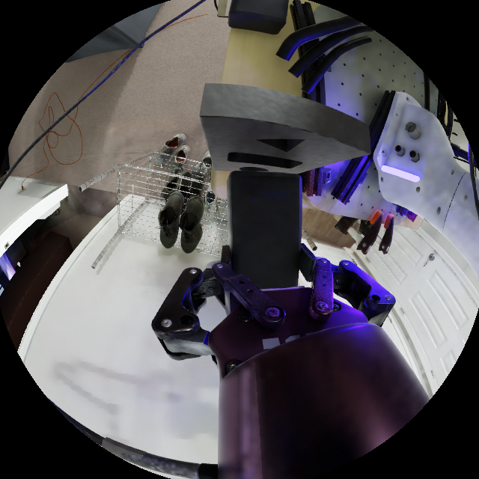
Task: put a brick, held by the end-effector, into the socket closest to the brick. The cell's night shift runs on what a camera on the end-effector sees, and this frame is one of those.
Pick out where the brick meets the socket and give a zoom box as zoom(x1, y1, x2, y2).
zoom(140, 140, 380, 380)
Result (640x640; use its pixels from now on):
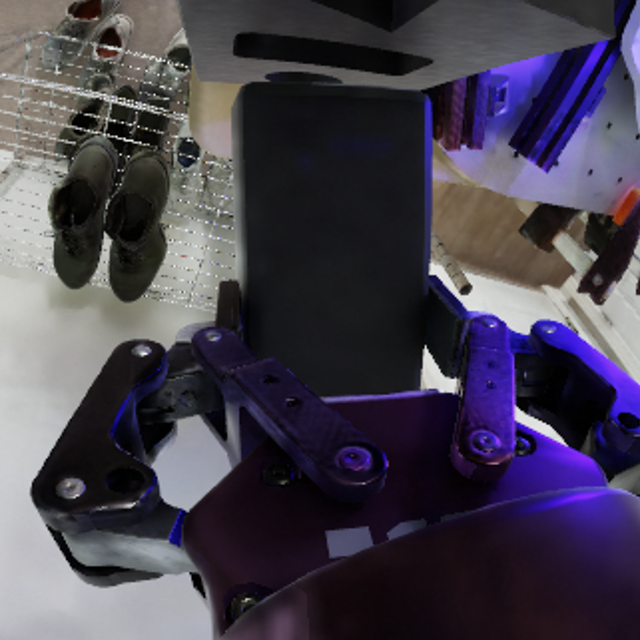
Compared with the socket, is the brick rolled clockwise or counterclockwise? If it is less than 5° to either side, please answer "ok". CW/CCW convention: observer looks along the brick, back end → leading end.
ok
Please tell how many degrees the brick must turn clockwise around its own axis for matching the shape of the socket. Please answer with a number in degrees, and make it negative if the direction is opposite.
-3
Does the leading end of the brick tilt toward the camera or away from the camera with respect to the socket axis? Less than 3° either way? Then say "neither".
neither
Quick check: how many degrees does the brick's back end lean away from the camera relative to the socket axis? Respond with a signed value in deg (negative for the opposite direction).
0
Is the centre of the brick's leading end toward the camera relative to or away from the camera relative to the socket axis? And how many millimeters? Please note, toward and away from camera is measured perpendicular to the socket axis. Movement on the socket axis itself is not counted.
Unclear from this view: probably between 5.0 mm toward and 8.0 mm away. A closer look or another angle would help.
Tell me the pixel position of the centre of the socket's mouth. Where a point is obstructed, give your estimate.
(329,55)
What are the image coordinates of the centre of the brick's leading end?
(328,89)
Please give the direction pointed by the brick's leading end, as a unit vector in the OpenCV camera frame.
[-0.02, -0.98, -0.20]
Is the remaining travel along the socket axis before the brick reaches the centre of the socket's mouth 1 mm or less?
No
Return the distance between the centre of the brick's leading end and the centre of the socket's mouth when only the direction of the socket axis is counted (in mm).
13.4 mm
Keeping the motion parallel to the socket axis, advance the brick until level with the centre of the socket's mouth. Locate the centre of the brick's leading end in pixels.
(330,53)
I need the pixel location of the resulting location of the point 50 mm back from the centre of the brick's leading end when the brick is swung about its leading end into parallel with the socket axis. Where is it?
(317,233)
